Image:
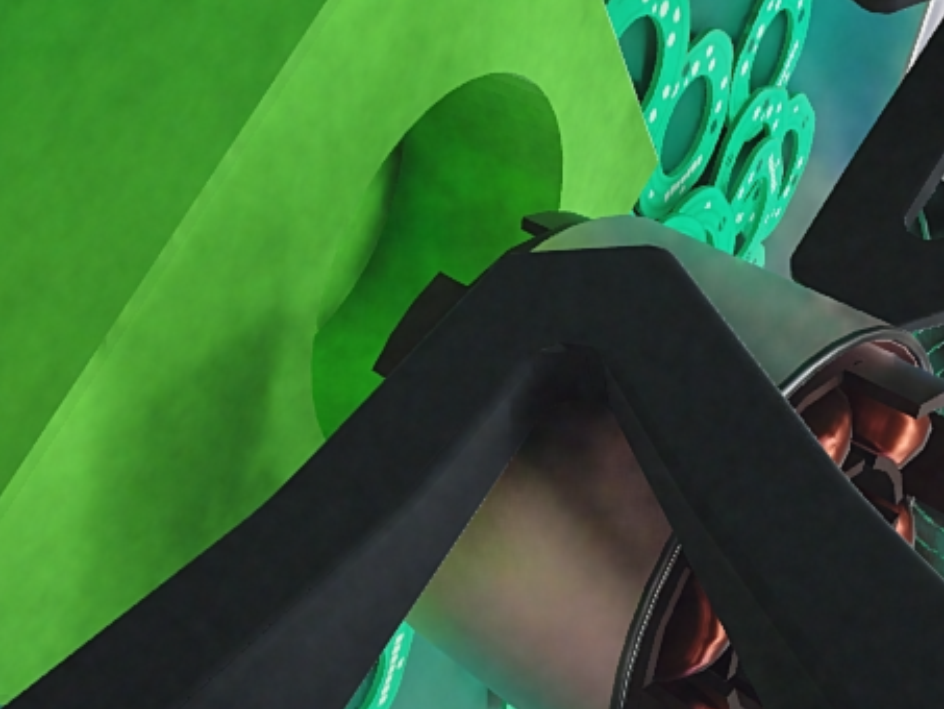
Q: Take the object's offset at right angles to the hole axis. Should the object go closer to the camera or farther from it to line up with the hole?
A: Farther

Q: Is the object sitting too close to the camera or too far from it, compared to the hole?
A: Too close

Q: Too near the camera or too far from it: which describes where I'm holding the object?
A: Too near the camera.

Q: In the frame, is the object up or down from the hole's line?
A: It's down from the line in the frame.

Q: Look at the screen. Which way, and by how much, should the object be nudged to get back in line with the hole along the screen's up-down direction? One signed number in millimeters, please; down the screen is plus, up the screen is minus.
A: -9.8 mm

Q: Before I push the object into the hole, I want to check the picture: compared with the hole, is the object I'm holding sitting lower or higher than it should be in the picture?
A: lower

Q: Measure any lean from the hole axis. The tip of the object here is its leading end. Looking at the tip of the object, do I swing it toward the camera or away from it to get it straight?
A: Toward

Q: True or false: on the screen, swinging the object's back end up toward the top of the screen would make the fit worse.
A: False

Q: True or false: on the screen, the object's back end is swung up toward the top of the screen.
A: False
